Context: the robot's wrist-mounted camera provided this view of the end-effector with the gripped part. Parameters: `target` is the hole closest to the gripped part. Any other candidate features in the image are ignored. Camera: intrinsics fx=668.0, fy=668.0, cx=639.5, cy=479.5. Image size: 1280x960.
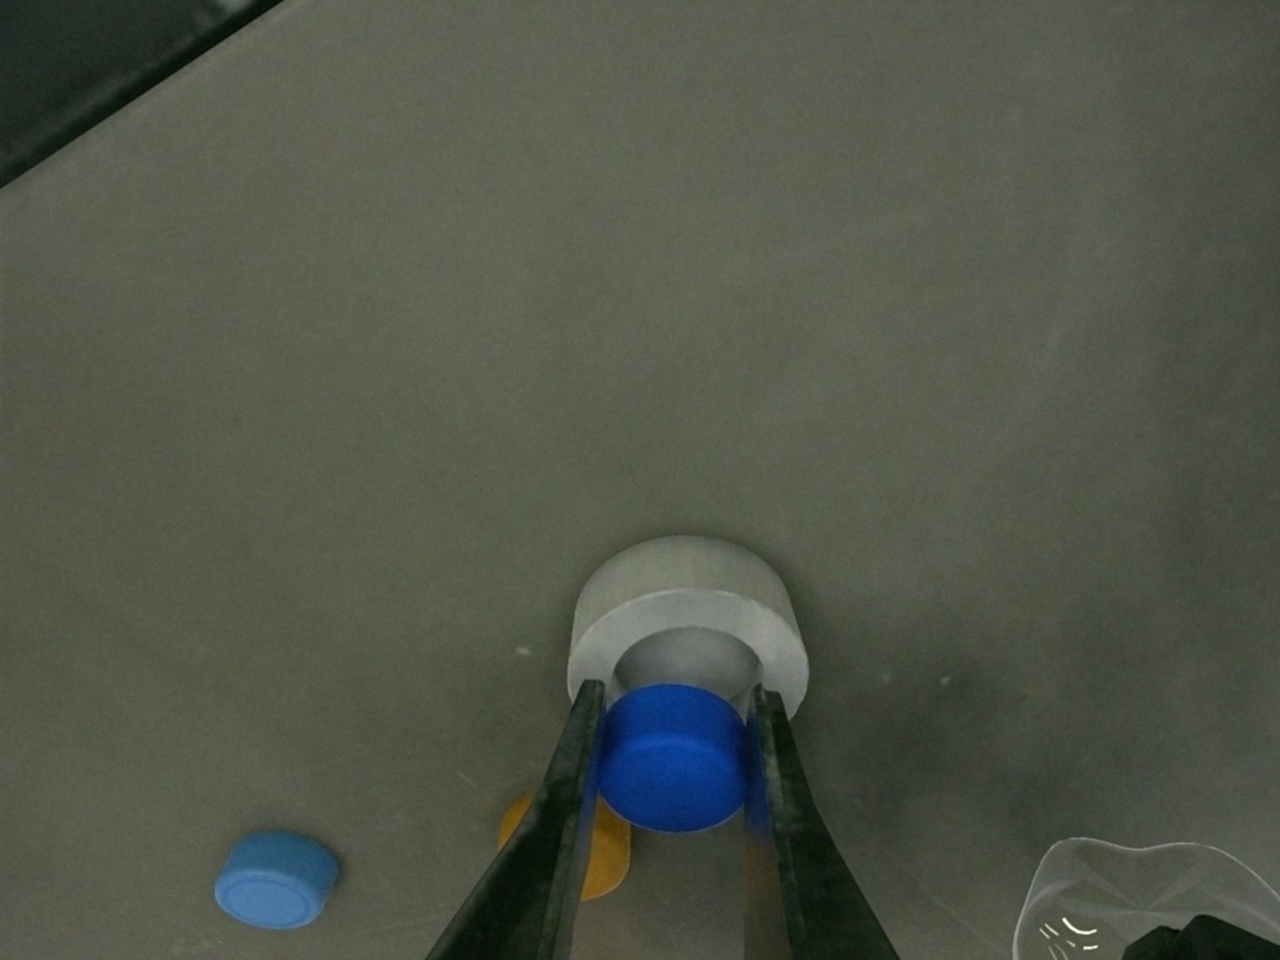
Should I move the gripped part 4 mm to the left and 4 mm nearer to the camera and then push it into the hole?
No. That move goes the wrong way. Swing the gripped part's tail end 4.4° to the right, pivoting on its leading end. Shift the gripped part 4 mm to the right and 4 mm nearer to the camera. Then push it straight in.
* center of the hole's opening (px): (687, 685)
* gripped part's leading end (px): (673, 735)
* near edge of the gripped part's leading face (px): (669, 683)
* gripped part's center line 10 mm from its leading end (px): (672, 776)
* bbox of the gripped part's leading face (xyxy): [601, 683, 746, 781]
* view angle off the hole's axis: 46.6°
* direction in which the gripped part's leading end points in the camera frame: [0.07, -0.50, 0.86]
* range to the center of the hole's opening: 15.8 cm
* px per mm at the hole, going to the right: 4.4
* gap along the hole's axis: 10 mm
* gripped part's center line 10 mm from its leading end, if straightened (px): (675, 775)
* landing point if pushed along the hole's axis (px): (671, 697)
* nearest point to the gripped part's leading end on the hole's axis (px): (691, 722)
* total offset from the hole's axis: 5 mm
